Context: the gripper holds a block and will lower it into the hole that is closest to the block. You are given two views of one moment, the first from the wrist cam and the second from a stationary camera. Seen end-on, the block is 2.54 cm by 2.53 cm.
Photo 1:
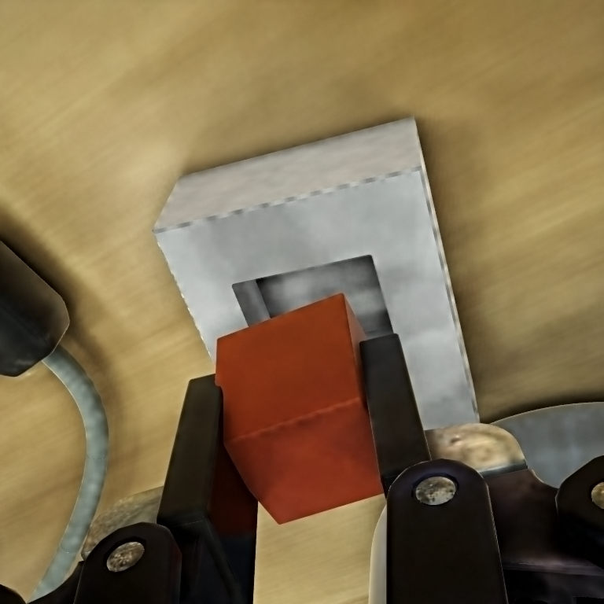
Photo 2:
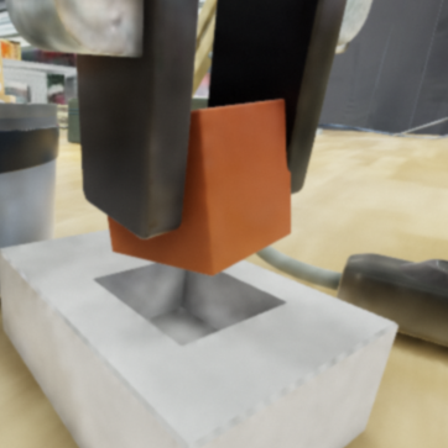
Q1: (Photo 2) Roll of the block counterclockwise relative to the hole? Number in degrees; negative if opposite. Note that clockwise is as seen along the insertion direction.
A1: 7

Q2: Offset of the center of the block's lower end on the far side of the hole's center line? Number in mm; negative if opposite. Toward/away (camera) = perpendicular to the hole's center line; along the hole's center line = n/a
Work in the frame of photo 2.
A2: 1.2

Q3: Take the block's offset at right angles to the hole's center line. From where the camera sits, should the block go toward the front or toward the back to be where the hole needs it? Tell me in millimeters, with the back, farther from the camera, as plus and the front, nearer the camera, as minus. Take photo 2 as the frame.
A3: -1.2 mm

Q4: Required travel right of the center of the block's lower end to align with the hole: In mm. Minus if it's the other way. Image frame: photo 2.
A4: -1.8

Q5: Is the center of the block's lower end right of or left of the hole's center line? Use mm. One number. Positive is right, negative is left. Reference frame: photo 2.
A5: 1.8

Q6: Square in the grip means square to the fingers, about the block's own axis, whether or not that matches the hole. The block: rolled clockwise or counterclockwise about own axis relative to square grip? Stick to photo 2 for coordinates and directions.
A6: Counterclockwise

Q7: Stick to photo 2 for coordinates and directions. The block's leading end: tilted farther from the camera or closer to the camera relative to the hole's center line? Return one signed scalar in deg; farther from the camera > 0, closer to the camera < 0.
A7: -1

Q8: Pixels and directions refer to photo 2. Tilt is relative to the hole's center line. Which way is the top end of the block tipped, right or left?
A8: It's tipped left.

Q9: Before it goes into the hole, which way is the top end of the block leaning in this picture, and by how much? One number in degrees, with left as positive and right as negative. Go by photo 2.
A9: 10°

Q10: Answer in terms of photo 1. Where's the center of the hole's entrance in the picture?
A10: [319, 327]

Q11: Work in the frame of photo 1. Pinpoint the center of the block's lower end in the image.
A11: [305, 358]

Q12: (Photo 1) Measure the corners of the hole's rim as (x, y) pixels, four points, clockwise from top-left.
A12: [230, 284], [371, 253], [403, 368], [275, 391]

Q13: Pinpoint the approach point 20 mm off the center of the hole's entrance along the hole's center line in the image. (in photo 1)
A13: [313, 393]

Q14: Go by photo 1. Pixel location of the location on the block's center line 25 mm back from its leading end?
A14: [315, 466]

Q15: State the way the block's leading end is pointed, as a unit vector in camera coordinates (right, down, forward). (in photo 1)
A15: [-0.06, -0.65, 0.76]

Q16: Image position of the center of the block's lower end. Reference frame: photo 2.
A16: [198, 243]

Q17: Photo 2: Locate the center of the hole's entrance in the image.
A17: [184, 290]

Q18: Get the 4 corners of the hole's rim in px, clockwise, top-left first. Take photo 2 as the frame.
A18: [92, 278], [187, 255], [288, 302], [181, 346]

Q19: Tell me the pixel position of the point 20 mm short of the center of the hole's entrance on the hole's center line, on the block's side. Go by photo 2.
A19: [194, 196]

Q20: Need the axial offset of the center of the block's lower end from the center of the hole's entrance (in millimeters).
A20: 10.1 mm

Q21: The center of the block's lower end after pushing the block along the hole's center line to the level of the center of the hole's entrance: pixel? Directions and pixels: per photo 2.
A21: [193, 288]

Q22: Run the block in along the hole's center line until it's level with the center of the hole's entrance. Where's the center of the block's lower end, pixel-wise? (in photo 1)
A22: [309, 327]
